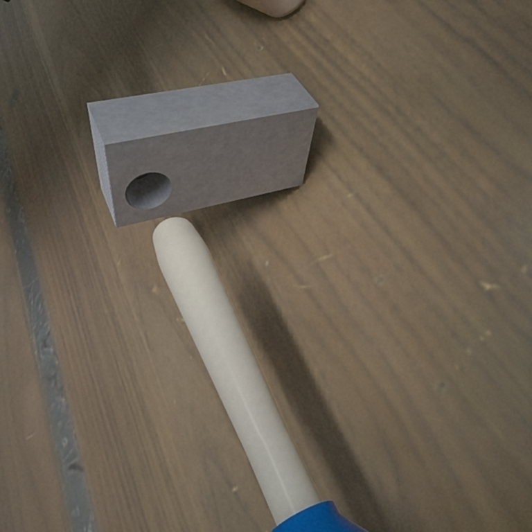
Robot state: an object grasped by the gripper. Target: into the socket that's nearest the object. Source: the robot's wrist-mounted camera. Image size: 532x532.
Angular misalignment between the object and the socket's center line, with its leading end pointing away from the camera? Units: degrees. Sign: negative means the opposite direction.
1

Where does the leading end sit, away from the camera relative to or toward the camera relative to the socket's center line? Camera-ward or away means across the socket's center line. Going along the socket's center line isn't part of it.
toward
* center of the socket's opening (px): (148, 191)

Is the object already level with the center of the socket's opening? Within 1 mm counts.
no

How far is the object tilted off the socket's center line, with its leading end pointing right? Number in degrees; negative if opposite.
1
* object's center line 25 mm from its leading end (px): (194, 281)
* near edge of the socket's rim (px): (141, 174)
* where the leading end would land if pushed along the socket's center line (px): (148, 181)
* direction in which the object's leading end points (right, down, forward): [-0.40, -0.72, 0.57]
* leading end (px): (170, 228)
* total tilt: 1 degree
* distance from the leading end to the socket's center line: 5.1 mm
